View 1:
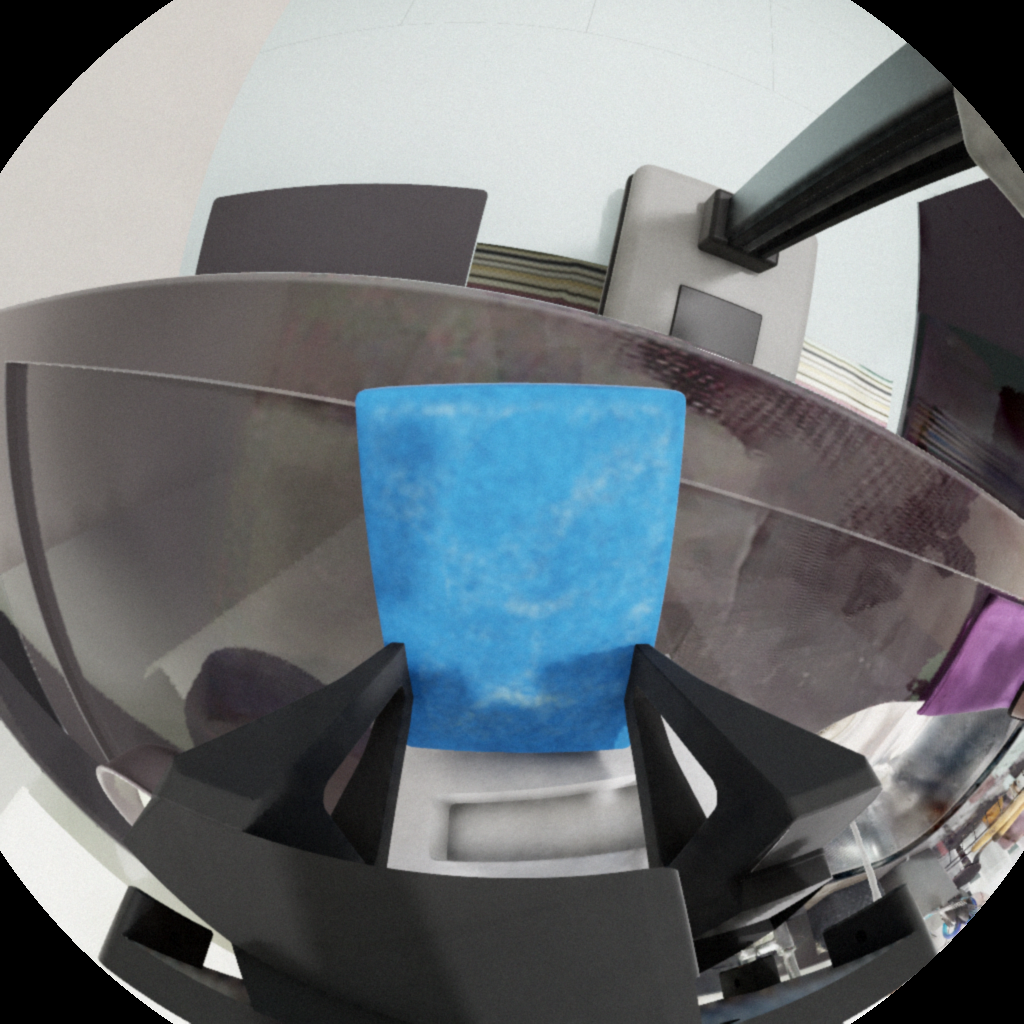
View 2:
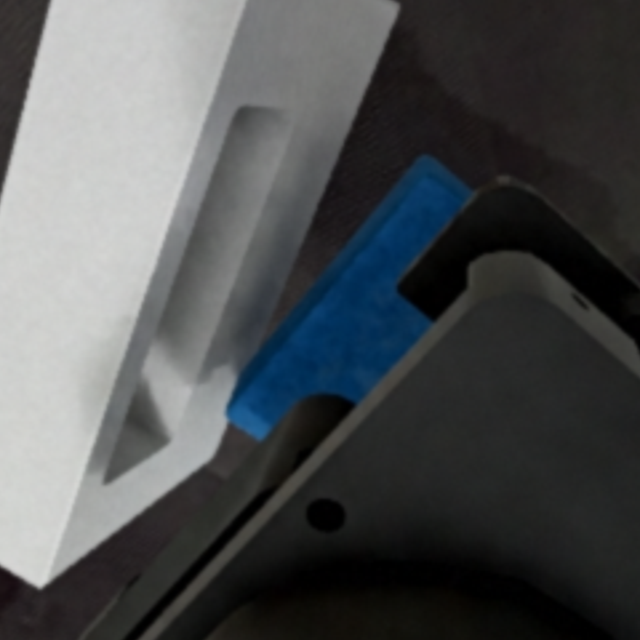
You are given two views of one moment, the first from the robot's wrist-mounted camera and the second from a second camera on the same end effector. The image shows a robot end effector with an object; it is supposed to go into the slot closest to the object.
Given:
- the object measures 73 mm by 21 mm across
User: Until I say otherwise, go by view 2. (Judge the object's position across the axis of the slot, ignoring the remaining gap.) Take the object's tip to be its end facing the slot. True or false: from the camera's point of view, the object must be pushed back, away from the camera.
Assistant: False
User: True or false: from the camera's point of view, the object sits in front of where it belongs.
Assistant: False
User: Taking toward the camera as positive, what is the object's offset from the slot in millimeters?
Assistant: -26.8 mm
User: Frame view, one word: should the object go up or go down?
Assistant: down
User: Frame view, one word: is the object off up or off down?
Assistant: up
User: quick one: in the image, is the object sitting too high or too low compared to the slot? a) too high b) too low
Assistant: a
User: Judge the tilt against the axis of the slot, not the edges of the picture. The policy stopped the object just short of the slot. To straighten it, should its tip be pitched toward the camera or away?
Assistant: Its tip should be pitched away from the camera.
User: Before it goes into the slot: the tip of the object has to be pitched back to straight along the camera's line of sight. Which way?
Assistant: Away from the lens
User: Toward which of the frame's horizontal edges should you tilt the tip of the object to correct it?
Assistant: Toward the bottom edge
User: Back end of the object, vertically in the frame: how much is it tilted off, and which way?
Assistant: 7°, down
